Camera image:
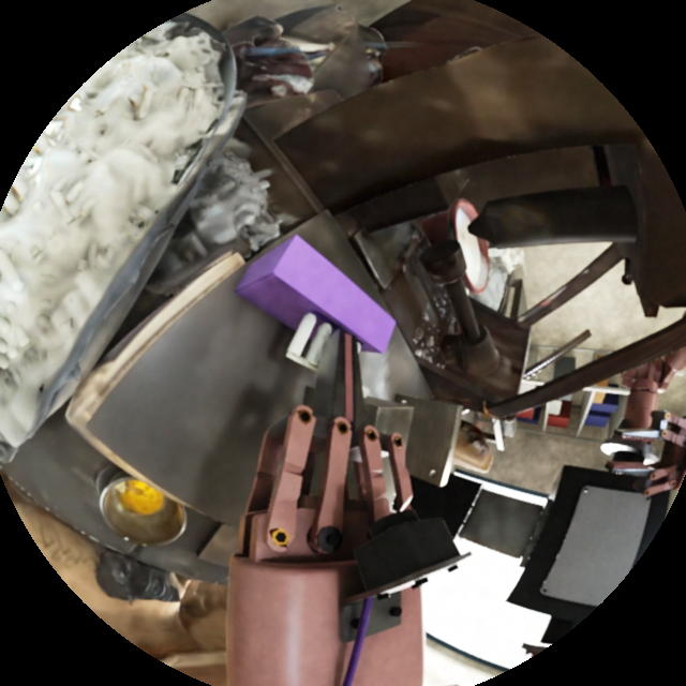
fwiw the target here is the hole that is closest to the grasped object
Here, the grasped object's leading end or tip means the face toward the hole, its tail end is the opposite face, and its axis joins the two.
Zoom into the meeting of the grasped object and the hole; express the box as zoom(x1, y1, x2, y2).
zoom(280, 280, 400, 400)
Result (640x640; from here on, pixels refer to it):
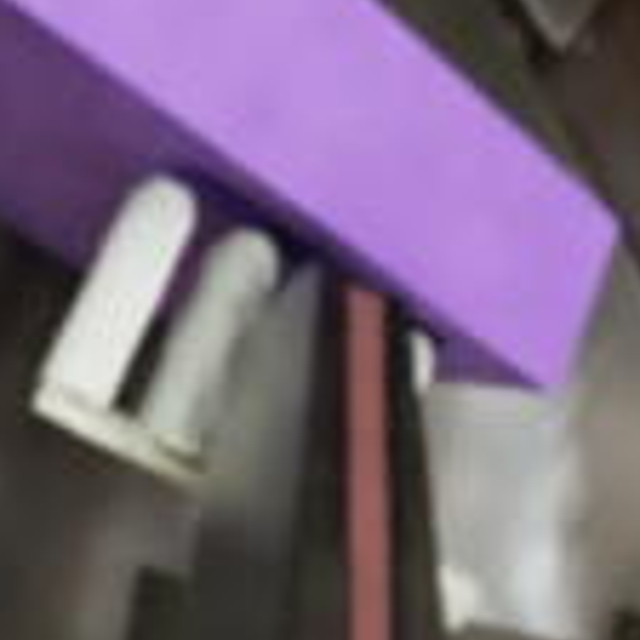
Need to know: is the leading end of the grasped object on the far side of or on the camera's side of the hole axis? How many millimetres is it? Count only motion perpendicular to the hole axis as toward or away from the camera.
Can't tell exactly from this view: probably between 4.0 mm to the camera's side and 7.0 mm to the far side. I'd look again from closer, or from another side.
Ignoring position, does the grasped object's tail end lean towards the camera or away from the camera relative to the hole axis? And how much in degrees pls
0°
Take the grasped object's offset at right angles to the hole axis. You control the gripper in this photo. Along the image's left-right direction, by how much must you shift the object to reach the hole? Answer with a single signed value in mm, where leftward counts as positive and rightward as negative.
-2.0 mm
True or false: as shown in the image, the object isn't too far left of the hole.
False
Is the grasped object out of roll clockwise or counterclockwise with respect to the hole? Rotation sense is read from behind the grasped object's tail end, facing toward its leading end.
Counterclockwise
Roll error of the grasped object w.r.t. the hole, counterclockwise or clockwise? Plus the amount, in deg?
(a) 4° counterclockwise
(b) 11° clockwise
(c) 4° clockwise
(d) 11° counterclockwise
d
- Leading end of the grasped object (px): (294, 266)
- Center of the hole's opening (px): (314, 261)
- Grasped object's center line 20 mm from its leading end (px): (231, 405)
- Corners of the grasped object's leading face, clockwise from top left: (134, 179), (156, 170), (444, 347), (414, 349)
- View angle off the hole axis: 73°
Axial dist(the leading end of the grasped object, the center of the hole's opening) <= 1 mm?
Yes
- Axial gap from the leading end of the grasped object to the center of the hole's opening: 0.7 mm
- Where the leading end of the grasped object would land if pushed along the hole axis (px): (296, 261)
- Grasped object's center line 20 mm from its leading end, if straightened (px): (233, 406)
